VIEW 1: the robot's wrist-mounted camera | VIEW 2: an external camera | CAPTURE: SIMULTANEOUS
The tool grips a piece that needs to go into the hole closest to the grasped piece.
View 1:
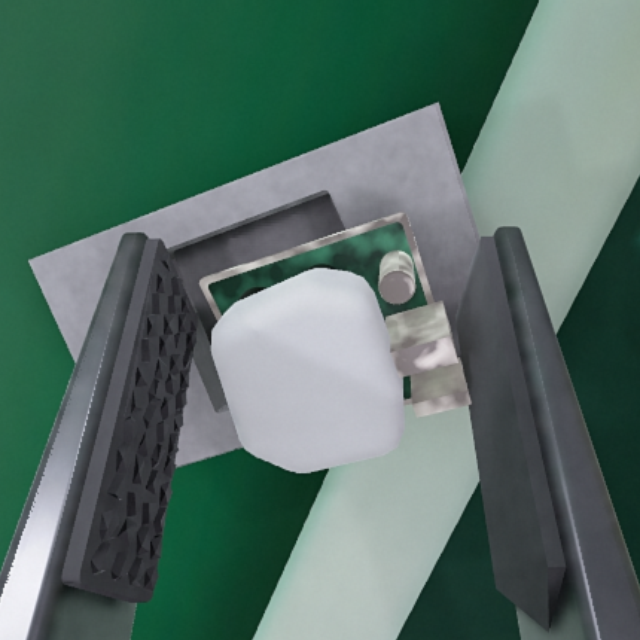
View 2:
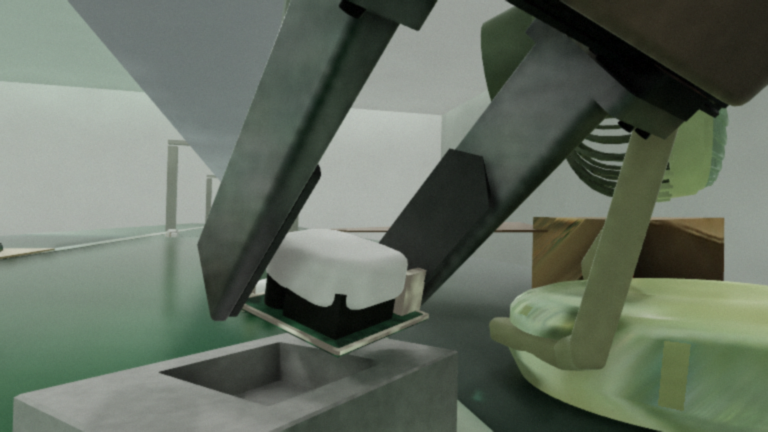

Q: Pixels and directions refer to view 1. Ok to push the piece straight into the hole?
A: No. Tilt the piece's tail end 13 degrees up in the image, pivoting on its leading end. Move the piece 16.0 mm left and 2.7 mm up in the image. Then slide it straight in.
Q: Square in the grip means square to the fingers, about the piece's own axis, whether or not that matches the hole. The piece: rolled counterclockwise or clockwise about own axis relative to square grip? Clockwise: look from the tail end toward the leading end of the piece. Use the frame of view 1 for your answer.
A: Counterclockwise
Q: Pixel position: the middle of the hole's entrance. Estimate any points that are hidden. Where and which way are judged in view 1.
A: (272, 306)
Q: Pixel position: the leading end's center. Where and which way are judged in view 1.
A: (337, 332)
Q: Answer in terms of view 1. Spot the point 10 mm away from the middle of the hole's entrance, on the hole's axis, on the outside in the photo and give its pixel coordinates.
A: (261, 314)
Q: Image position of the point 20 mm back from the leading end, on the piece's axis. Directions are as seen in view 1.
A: (325, 386)
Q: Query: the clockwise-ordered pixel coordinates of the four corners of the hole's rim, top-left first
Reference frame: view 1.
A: (149, 255), (334, 186), (394, 357), (216, 414)
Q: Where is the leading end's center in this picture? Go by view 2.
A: (335, 312)
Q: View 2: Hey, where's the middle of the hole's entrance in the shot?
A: (277, 366)
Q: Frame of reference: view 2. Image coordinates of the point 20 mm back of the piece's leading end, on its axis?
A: (346, 243)
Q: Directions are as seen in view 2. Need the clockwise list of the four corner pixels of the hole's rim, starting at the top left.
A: (156, 372), (283, 341), (385, 362), (268, 406)
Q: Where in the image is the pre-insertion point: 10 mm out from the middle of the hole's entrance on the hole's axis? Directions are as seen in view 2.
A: (278, 328)
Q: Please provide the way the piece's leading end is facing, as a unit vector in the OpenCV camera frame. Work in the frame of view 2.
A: [-0.15, 0.97, 0.17]
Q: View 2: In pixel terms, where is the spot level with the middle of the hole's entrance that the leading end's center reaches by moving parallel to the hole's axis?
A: (334, 360)
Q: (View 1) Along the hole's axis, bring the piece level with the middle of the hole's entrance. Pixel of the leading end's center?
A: (343, 319)
